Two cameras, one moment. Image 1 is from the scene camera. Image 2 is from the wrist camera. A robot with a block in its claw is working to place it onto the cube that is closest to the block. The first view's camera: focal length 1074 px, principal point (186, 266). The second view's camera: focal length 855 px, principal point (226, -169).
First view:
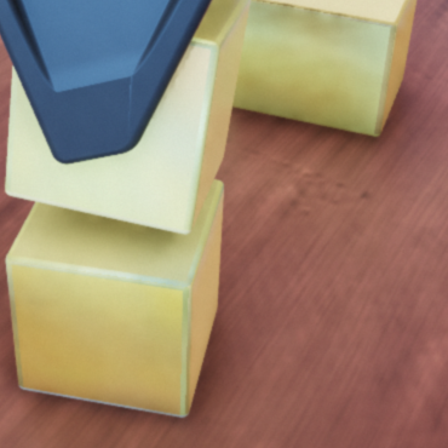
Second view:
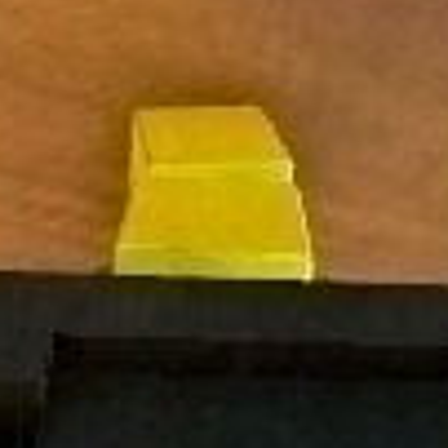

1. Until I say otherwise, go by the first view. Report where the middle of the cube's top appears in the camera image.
(119, 216)
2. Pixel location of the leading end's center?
(120, 176)
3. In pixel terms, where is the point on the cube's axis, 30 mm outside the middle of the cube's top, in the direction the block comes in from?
(116, 49)
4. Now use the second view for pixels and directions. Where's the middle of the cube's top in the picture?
(218, 238)
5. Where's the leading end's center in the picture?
(211, 258)
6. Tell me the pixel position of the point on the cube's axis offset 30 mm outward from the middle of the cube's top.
(255, 336)
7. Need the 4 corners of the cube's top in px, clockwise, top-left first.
(145, 165), (295, 158), (288, 307), (139, 320)
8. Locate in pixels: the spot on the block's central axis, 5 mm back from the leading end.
(210, 271)
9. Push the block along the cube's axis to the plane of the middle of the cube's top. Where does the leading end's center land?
(205, 241)
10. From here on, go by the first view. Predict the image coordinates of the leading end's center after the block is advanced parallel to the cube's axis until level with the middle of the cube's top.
(121, 206)
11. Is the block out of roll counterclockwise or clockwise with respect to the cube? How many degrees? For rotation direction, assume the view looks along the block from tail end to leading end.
clockwise, 1°
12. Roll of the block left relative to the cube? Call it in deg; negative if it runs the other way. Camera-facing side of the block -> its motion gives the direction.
1
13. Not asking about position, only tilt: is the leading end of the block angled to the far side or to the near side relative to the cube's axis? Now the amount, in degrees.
near side, 10°
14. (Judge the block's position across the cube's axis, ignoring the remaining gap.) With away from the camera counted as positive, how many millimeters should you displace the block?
-2.6 mm
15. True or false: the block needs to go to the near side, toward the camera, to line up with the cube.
True
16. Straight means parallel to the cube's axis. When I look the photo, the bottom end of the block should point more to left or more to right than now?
right
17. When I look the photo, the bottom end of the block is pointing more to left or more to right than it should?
left
